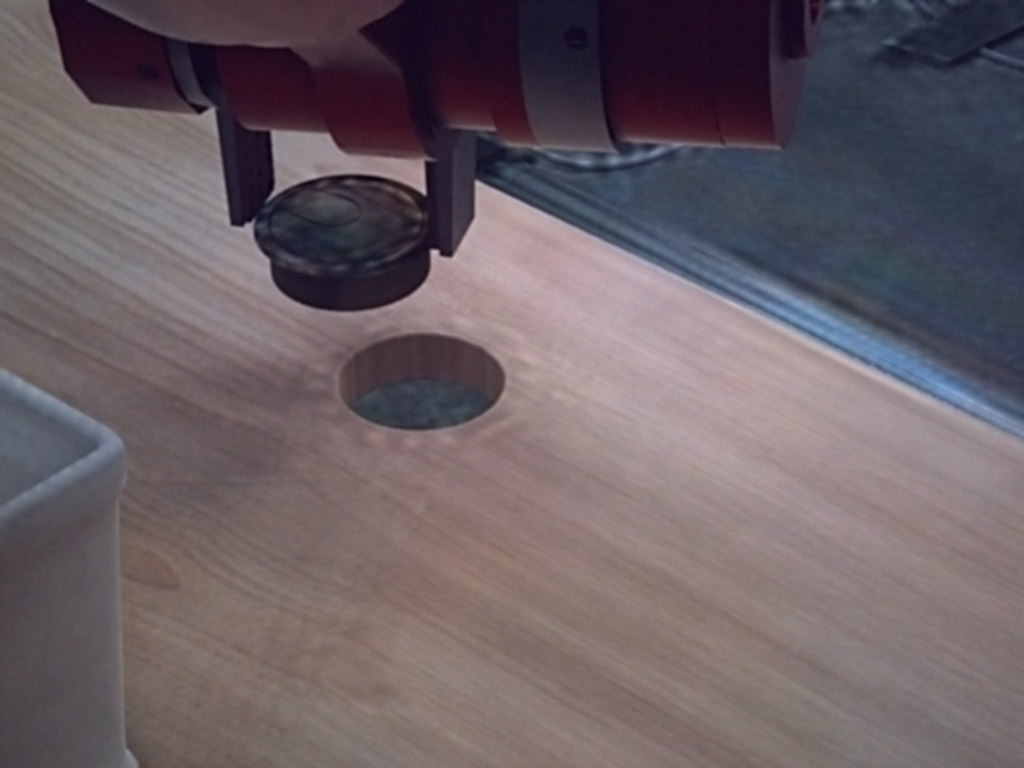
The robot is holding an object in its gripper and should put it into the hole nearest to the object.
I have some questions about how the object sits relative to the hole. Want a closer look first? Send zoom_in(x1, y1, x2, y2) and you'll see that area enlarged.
zoom_in(110, 110, 640, 640)
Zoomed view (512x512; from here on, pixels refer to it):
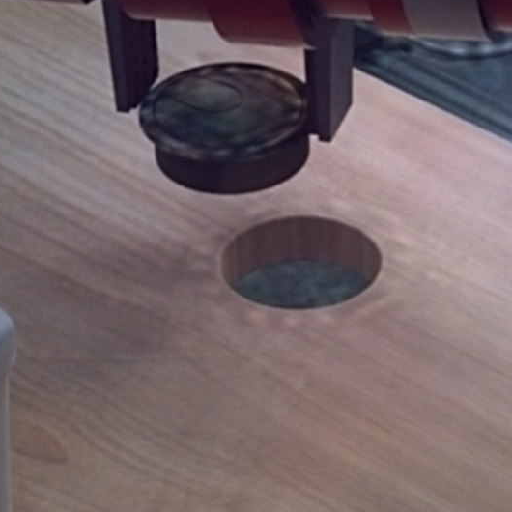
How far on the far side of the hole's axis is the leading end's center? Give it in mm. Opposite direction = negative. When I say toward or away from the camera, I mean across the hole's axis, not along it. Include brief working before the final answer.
Leading end at (232, 152), hole at (300, 261)
Gap along the axis ≈ 31.7 mm
Pushed straight in, it lands at (236, 247)
Its miss has a component of 16.2 px to the far side
Scale that way ≈ 2.07 px/mm
Offset = 16.2 / 2.07 = 7.8 mm
Answer: 7.8
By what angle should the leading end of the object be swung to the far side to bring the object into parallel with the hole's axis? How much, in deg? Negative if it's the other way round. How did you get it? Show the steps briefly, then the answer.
If it were straight, the object would be seen about 57° from end-on
It's seen about 57° from end-on
Its upper end leans 57 - 57 = 0°
Answer: 0
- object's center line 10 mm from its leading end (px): (231, 121)
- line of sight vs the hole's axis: 55 deg
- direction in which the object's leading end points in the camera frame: [0.02, 0.82, 0.58]
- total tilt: 1 deg
